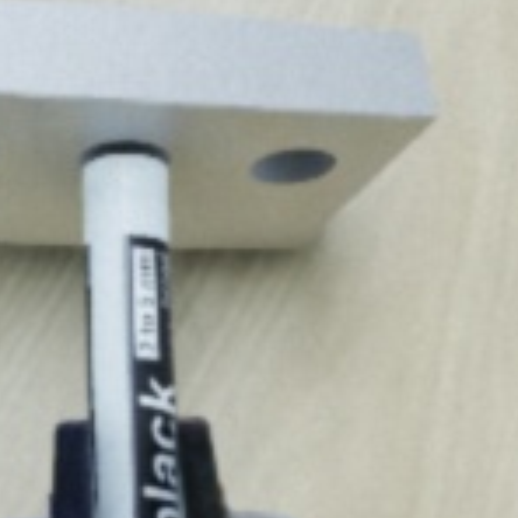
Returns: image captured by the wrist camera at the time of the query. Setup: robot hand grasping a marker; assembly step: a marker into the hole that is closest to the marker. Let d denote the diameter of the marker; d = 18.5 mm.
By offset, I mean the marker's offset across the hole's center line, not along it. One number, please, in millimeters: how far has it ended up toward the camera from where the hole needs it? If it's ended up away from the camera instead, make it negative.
+3 mm

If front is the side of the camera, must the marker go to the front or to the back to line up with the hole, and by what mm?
To the back, 3 mm.

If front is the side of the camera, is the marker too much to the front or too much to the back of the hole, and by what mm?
Too much to the front, 3 mm.
